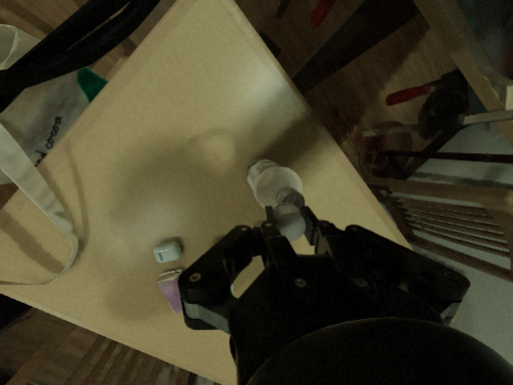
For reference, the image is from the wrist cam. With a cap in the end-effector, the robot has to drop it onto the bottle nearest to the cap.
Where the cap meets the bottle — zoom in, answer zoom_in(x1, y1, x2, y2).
zoom_in(230, 160, 340, 270)
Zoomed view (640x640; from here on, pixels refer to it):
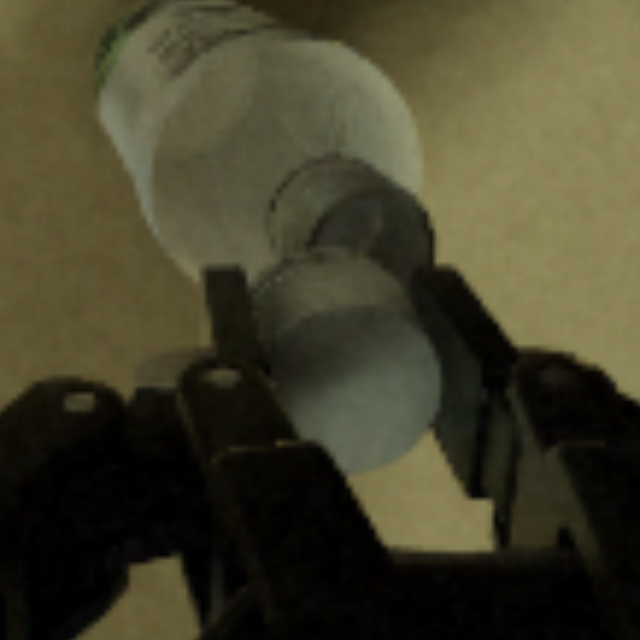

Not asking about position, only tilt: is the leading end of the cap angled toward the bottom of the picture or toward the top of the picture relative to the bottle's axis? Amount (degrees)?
Down, 2°

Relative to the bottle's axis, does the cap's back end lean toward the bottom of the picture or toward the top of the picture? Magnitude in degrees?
Up, 2°

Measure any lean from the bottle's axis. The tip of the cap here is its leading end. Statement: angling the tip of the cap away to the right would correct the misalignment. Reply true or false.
false

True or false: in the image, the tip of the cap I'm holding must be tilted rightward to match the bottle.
False

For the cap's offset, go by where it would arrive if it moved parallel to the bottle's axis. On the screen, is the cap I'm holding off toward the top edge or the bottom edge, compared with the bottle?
bottom

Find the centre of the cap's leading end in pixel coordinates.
(321, 334)

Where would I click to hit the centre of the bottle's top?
(370, 256)

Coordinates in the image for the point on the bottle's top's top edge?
(375, 188)

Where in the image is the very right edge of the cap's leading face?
(412, 333)

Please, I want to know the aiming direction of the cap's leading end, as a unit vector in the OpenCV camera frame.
[-0.01, -0.25, 0.97]

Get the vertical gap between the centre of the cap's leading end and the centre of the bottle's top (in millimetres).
4.5 mm

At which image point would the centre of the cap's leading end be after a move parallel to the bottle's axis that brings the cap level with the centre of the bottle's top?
(313, 323)
